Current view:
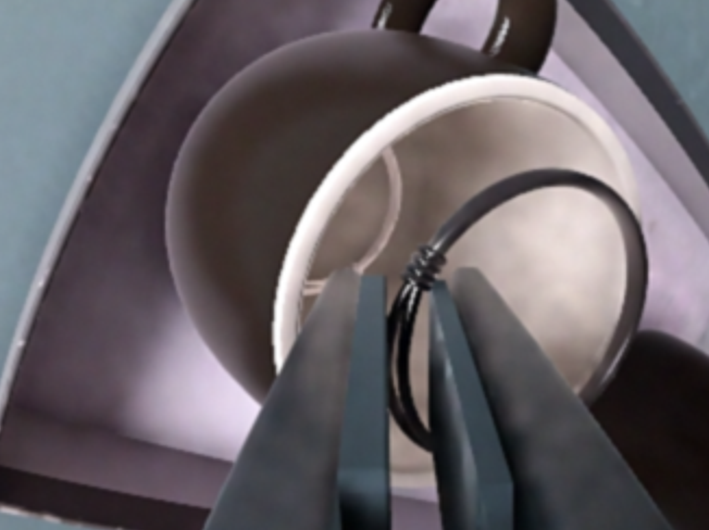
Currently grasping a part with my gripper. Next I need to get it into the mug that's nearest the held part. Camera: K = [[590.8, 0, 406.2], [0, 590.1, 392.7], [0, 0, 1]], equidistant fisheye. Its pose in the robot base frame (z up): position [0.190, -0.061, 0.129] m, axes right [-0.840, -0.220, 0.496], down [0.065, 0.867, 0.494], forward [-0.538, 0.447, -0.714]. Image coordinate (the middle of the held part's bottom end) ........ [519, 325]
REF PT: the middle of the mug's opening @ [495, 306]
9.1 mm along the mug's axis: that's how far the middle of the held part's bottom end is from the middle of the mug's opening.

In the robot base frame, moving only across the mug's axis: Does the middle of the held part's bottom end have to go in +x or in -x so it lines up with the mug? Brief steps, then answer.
Move down in the image ≈ -0.4 mm, along [0.39, 0.92, 0.00]
Move away from the camera ≈ 3.2 mm, along [-0.92, 0.39, 0.00]
x: -0.4 × 0.39 + 3.2 × -0.92 = -3.1 mm
Final answer: -x
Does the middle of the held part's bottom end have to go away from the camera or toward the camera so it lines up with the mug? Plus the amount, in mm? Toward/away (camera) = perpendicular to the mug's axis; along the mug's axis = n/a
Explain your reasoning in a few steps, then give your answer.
Leading end at [519, 325], mug at [495, 306]
Gap along the axis ≈ 9.1 mm
Pushed straight in, it lands at [482, 300]
Its miss has a component of 14.5 px toward the camera
Scale that way ≈ 4.53 px/mm
Offset = 14.5 / 4.53 = 3.2 mm
Final answer: Away, 3.2 mm
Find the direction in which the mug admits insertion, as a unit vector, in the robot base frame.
[0.00, 0.00, -1.00]
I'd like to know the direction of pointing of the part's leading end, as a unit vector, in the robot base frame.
[-0.02, 0.00, -1.00]
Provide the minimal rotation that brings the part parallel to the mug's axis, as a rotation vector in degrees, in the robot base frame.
[0, -1, 0]
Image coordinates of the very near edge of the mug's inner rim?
[337, 207]
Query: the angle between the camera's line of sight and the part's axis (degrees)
48 degrees
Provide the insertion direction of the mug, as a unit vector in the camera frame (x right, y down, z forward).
[-0.50, -0.49, 0.71]
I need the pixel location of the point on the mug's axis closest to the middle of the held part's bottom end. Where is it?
[533, 331]
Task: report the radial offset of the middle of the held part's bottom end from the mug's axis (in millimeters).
3.2 mm
